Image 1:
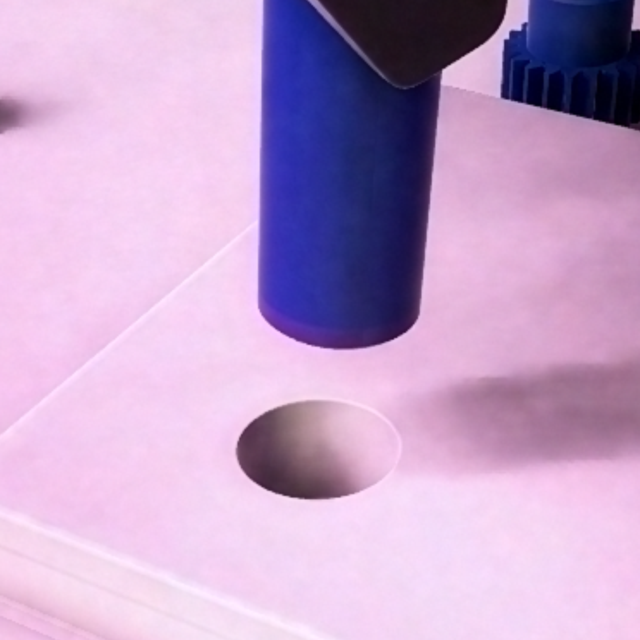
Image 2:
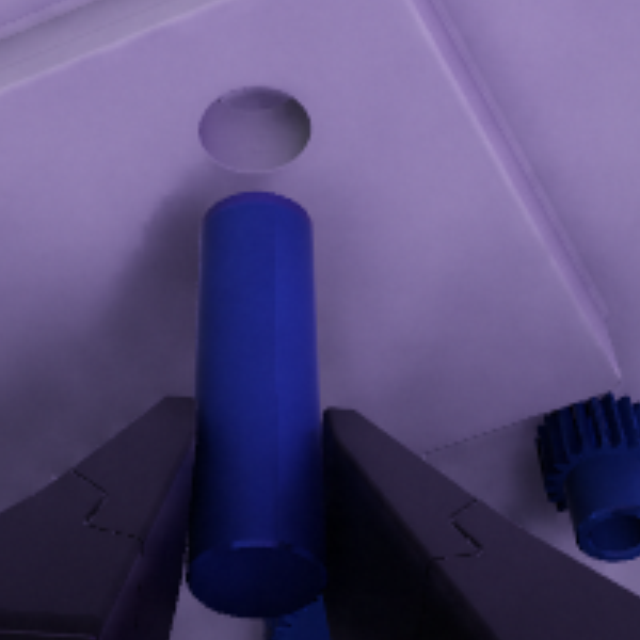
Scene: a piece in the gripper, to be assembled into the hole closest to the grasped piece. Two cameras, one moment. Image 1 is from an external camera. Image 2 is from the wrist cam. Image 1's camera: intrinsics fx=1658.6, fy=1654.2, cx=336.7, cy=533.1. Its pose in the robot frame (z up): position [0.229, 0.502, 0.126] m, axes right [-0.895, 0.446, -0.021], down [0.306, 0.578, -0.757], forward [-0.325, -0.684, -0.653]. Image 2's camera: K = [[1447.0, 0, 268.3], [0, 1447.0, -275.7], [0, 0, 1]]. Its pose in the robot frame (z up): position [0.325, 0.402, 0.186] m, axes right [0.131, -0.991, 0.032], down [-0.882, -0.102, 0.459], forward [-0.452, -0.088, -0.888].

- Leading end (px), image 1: (338, 307)
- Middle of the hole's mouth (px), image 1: (318, 446)
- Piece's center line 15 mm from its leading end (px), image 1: (346, 169)
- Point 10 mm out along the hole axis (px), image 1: (315, 367)
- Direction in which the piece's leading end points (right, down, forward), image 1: [-0.05, 0.77, 0.64]
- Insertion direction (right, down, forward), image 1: [0.02, 0.76, 0.65]
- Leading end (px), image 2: (256, 227)
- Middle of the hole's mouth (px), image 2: (255, 131)
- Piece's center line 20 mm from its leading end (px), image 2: (256, 352)
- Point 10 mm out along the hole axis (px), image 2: (256, 180)
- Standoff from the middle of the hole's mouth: 16 mm
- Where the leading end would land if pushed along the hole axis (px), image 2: (254, 145)
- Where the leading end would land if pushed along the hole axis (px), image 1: (341, 437)
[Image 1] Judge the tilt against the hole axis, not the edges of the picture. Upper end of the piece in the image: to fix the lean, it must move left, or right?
left
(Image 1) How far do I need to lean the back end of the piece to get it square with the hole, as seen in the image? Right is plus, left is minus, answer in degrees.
-4°
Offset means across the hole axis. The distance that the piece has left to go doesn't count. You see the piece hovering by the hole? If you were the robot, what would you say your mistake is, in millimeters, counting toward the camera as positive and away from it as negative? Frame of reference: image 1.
-1 mm
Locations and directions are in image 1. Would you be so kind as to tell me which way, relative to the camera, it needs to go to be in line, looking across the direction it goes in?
Toward the camera
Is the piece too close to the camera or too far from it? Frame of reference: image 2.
Too far
